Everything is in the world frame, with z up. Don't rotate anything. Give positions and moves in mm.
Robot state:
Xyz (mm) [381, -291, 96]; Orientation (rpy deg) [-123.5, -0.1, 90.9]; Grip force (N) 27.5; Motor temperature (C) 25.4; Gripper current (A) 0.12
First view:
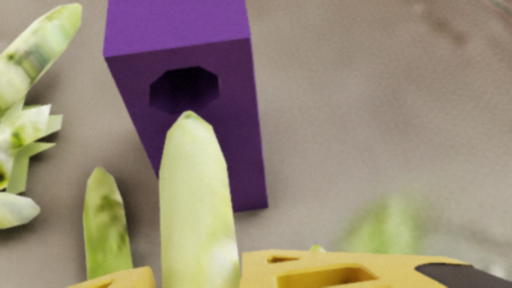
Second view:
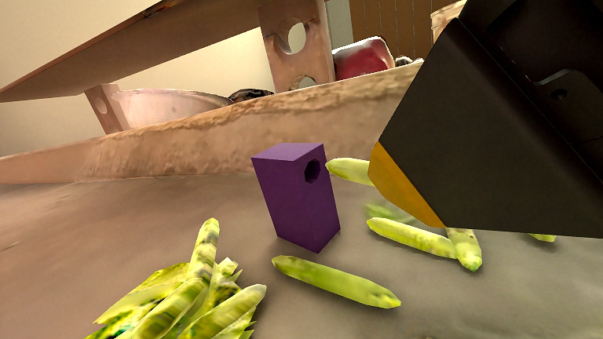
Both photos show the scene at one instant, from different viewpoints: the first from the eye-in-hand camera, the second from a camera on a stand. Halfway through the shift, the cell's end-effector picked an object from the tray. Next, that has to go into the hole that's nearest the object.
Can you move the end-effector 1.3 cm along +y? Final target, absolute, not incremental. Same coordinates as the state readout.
[381, -278, 96]
